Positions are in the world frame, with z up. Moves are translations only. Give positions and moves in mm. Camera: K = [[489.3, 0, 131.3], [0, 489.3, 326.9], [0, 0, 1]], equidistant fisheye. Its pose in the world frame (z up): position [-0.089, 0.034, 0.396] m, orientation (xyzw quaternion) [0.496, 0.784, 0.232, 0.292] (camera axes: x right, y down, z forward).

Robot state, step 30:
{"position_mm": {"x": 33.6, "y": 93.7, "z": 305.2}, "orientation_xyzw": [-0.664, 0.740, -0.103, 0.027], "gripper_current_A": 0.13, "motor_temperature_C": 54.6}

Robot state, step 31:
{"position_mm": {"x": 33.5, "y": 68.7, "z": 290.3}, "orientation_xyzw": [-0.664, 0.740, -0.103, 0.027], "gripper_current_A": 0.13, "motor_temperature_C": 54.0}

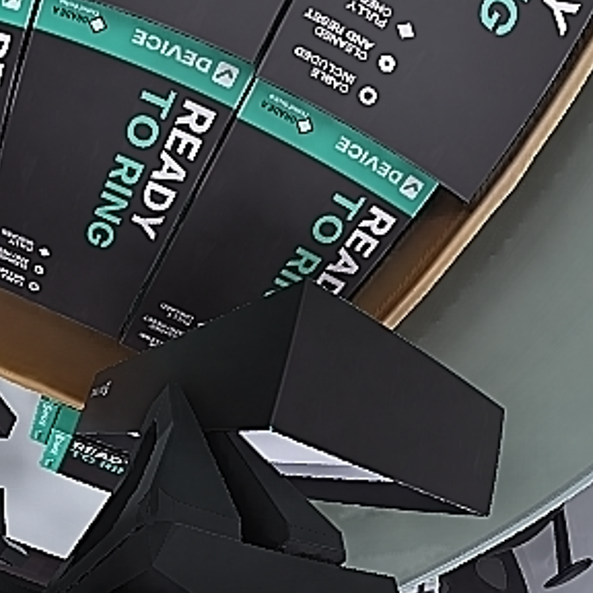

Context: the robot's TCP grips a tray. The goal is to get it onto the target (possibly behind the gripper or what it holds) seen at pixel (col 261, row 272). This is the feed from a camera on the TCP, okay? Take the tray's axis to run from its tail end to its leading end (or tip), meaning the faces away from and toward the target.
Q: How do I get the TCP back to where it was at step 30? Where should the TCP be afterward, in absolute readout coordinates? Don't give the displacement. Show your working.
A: Now at {"x": 33.5, "y": 68.7, "z": 290.3}
Move by {"x": 0.1, "y": 25.0, "z": 14.9}
x: 33.5 + 0.1 = 33.6
y: 68.7 + 25.0 = 93.7
z: 290.3 + 14.9 = 305.2
Final answer: {"x": 33.6, "y": 93.7, "z": 305.2}
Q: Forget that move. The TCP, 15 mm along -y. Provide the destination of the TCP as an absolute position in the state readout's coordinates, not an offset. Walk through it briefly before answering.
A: Now at {"x": 33.5, "y": 68.7, "z": 290.3}
Move by {"x": 0.0, "y": -15.0, "z": 0.0}
x: 33.5 + 0.0 = 33.5
y: 68.7 - 15.0 = 53.7
z: 290.3 + 0.0 = 290.3
Final answer: {"x": 33.5, "y": 53.7, "z": 290.3}
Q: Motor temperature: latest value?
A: 54.0 C
